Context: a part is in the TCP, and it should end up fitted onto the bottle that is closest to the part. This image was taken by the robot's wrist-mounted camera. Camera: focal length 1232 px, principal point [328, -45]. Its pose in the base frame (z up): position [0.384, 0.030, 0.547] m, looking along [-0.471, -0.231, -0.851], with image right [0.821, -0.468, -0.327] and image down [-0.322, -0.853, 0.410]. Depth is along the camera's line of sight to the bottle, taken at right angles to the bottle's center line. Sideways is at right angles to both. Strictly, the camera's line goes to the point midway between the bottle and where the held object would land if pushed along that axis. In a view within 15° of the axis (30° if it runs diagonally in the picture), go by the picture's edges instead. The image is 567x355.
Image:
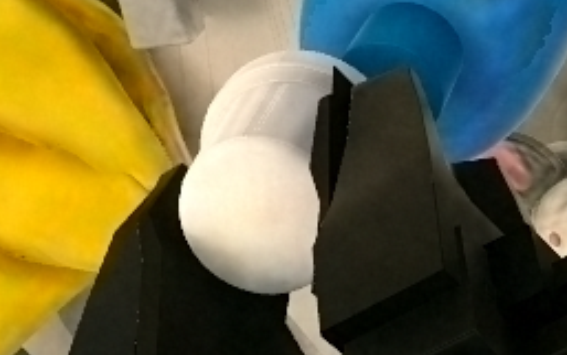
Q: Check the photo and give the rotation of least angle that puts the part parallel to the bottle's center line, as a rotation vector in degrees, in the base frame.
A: [6, -12, 0]
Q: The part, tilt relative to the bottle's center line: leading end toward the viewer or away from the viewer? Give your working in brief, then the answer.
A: Leading end at [303, 139]
20 mm back along its center line: [267, 206]
If it were straight, that would be at [245, 229]
The difference has a component of 28.1 px toward the viewer
At about 6.29 px/mm, that's 28.1 / 6.29 = 4.5 mm
Its tail end leans asin(4.5 / 20) = 13° that way, so its leading end points away from the viewer
Answer: Away
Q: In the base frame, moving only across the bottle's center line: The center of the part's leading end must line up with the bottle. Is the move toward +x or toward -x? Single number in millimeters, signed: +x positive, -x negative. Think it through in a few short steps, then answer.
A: Move to the right ≈ 6.3 mm, along [0.57, -0.82, 0.00]
Move away from the viewer ≈ -6.9 mm, along [-0.82, -0.57, 0.00]
x: 6.3 × 0.57 + -6.9 × -0.82 = 9.2 mm
Answer: 9.2
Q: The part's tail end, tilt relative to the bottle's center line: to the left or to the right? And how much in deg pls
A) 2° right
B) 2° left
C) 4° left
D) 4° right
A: A
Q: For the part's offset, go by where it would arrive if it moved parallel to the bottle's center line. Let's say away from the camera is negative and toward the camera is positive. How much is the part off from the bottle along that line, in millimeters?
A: -6.9 mm
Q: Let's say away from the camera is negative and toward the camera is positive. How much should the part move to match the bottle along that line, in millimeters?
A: +6.9 mm
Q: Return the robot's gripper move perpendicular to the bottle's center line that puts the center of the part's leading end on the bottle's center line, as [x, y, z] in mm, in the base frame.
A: [9.3, -1.2, 0.0]
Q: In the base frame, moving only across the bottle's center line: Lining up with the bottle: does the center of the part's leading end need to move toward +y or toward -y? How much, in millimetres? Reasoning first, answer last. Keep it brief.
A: Move to the right ≈ 6.3 mm, along [0.57, -0.82, 0.00]
Move away from the viewer ≈ -6.9 mm, along [-0.82, -0.57, 0.00]
y: 6.3 × -0.82 + -6.9 × -0.57 = -1.2 mm
Answer: 1.2 mm -y
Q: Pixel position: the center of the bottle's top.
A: [386, 93]
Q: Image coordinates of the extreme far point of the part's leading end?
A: [261, 212]
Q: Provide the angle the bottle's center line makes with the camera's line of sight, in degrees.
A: 35
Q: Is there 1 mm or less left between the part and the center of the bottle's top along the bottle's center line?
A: No
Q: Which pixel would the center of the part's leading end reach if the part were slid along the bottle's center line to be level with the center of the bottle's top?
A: [326, 103]
